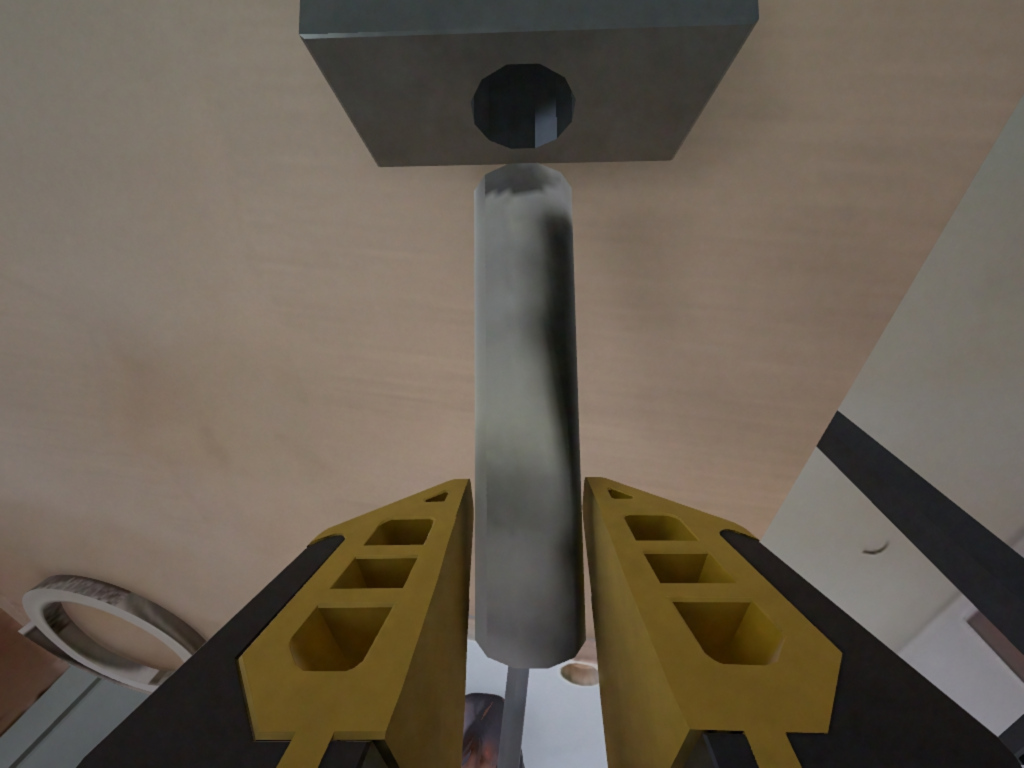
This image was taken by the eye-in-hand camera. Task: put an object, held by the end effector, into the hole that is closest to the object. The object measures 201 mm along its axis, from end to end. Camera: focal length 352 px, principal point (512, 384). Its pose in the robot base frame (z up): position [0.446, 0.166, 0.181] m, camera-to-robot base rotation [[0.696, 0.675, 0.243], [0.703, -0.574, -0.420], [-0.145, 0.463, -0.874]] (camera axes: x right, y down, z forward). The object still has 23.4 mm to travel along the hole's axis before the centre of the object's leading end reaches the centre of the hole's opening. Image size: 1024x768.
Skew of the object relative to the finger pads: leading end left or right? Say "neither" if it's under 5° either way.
neither

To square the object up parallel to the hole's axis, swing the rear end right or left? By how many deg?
0°

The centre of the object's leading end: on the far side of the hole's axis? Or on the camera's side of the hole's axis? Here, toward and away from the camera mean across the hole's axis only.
Far side

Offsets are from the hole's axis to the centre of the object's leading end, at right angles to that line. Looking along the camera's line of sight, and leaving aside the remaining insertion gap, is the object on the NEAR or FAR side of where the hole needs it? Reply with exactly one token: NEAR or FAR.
FAR

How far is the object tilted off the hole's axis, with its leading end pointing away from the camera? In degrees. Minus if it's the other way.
3

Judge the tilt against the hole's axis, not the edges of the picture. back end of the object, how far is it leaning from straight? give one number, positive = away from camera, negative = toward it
-3°

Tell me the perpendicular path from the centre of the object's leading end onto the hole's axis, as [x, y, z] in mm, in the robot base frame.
[-0.3, 0.8, 1.3]

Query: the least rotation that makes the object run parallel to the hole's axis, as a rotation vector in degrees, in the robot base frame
[2, 2, 0]

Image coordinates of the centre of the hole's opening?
(523, 112)

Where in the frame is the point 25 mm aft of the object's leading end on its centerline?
(522, 282)

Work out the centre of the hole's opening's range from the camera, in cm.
12.4 cm

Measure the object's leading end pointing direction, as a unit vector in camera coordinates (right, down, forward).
[0.00, -0.99, 0.11]

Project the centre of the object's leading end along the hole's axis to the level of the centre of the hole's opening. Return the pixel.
(522, 116)
